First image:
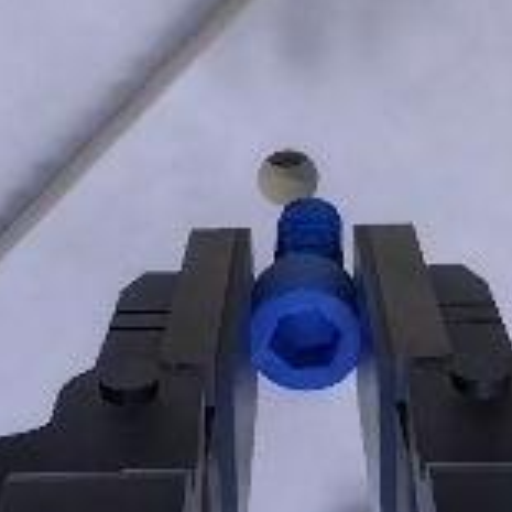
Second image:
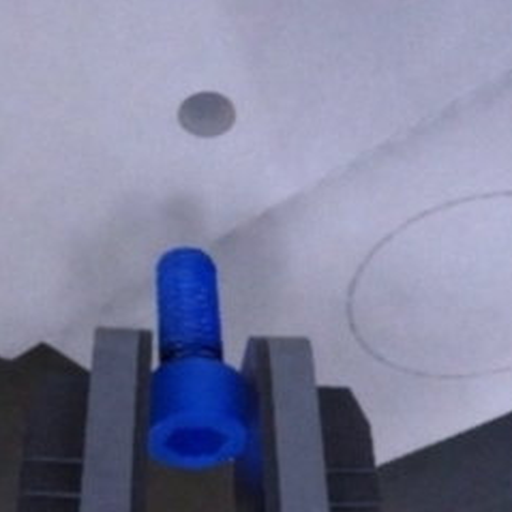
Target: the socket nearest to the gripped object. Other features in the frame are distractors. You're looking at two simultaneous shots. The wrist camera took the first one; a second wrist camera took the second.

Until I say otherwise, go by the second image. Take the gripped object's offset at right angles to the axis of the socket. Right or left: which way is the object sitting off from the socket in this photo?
left
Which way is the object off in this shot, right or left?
It's off to the left.
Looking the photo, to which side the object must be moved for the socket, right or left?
Right
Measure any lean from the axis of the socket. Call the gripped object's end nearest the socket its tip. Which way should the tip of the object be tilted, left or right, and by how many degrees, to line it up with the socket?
Right, 4 degrees
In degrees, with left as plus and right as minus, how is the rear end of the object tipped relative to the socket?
-4°
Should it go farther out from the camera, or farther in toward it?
Farther in toward the camera, 5.8 mm.
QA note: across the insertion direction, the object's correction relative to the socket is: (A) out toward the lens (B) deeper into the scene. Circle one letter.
A
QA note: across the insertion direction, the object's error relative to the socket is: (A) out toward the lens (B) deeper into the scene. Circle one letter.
B
